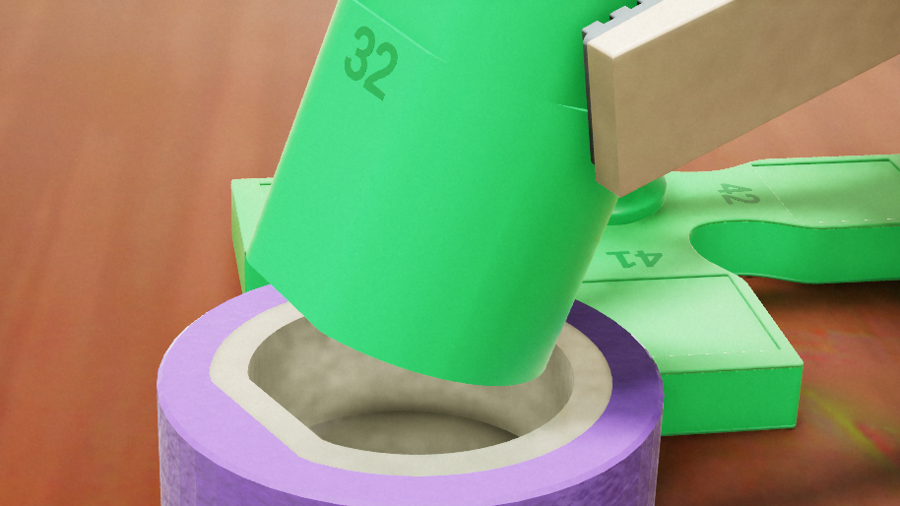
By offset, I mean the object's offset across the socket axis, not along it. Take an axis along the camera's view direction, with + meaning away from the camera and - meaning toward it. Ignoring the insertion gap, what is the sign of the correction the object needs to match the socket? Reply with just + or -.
+
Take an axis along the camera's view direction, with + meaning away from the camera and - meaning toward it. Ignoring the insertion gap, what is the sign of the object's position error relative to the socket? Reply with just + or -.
-
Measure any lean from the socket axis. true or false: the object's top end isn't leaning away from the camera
false
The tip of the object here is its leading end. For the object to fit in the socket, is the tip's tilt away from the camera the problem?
No
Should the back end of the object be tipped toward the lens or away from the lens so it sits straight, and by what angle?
Toward the lens, 5.5°
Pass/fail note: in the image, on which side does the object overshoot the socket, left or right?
Left
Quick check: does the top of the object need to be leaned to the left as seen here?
Yes.
